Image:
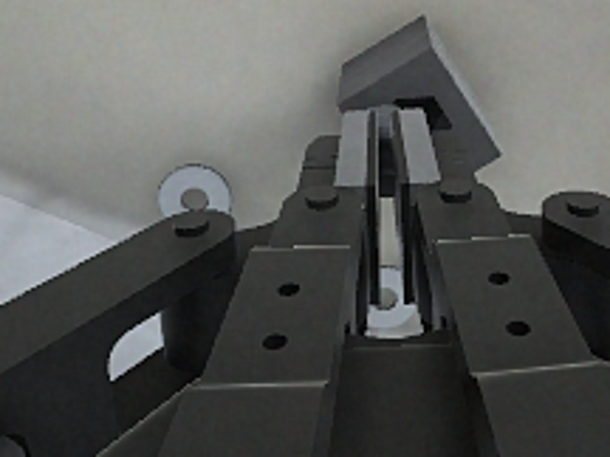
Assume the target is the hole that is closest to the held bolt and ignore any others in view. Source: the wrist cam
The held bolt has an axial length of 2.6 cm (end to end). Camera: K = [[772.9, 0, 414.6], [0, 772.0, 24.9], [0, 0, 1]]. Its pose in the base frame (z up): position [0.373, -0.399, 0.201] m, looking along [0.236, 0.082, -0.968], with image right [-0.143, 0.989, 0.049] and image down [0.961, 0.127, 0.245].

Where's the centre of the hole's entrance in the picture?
(415, 128)
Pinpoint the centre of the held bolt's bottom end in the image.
(384, 130)
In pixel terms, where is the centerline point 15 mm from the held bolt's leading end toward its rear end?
(385, 159)
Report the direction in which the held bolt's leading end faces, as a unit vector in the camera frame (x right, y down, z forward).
[-0.06, -0.26, 0.96]
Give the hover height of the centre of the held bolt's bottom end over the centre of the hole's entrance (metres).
0.008
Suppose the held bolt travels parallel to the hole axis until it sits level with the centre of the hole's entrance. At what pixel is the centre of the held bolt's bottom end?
(383, 118)
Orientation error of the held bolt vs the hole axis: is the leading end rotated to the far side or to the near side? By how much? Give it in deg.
1° to the near side
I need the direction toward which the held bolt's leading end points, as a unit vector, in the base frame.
[-0.02, -0.01, -1.00]
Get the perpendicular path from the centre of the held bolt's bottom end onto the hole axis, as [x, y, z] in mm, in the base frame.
[1.5, 7.6, 0.0]
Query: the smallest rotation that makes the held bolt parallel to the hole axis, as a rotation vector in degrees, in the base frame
[1, -1, 0]
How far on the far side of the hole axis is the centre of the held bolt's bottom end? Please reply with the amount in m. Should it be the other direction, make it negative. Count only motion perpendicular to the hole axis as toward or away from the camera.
-0.003
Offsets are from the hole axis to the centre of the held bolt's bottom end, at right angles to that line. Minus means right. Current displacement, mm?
7 mm
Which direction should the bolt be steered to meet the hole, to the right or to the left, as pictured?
It should be steered to the right.
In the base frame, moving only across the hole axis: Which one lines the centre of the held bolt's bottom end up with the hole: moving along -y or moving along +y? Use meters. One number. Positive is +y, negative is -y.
+0.008
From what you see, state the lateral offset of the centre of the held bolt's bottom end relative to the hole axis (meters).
0.008
